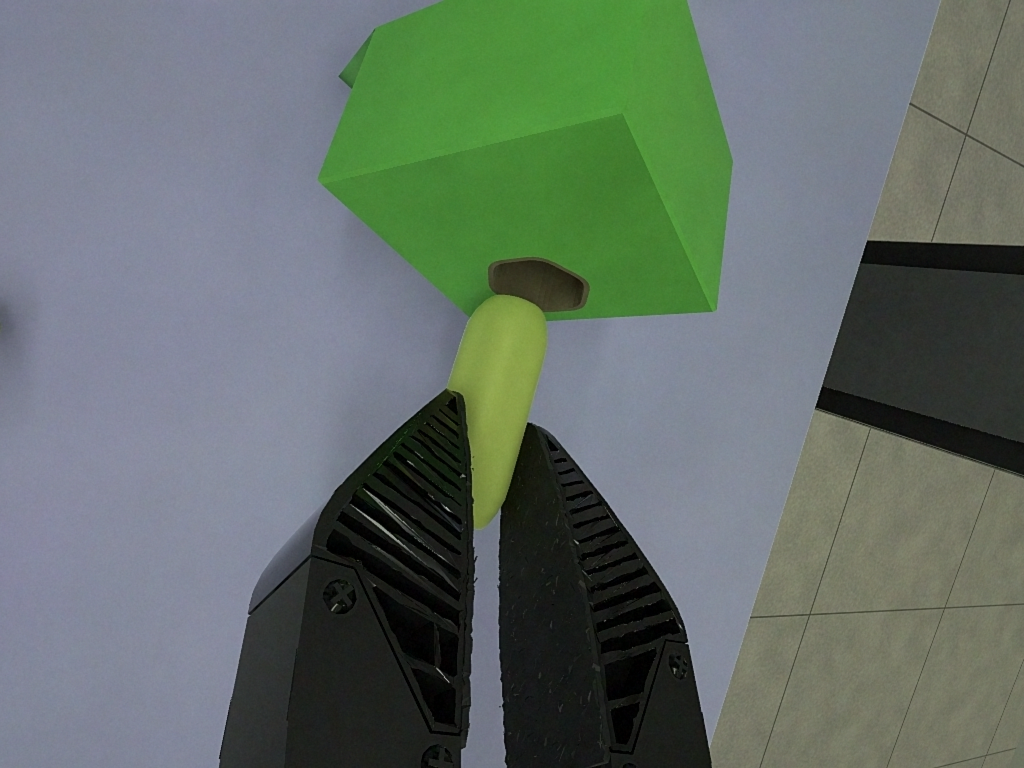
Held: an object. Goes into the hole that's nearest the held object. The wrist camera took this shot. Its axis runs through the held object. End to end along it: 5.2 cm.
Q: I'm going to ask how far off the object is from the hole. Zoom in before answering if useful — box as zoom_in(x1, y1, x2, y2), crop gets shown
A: zoom_in(380, 160, 700, 480)
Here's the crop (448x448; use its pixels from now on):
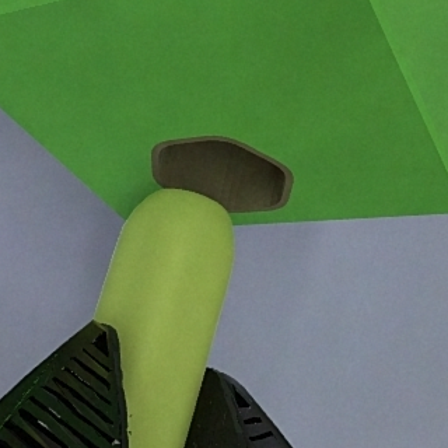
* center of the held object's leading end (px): (191,204)
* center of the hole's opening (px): (221,177)
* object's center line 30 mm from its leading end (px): (141,371)
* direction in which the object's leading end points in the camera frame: [0.27, -0.93, 0.24]
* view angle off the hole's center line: 61 deg
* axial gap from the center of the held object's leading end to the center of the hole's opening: 5.2 mm
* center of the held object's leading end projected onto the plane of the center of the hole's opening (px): (197,178)
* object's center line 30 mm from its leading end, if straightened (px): (152,370)
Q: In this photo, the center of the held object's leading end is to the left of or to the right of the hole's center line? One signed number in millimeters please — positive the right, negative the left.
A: -3.9
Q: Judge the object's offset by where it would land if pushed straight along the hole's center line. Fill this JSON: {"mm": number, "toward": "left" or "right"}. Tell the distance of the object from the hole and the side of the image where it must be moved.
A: {"mm": 3.9, "toward": "right"}
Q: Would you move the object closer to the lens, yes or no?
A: Yes
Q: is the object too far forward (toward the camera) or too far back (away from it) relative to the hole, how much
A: too far back, 2.1 mm
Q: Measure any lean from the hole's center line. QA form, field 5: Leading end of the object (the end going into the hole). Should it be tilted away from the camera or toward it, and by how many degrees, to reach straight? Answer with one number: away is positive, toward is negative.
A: 6°
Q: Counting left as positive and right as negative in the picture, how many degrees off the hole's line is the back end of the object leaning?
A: 3°
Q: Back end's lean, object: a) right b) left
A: b
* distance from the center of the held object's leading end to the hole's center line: 4.5 mm
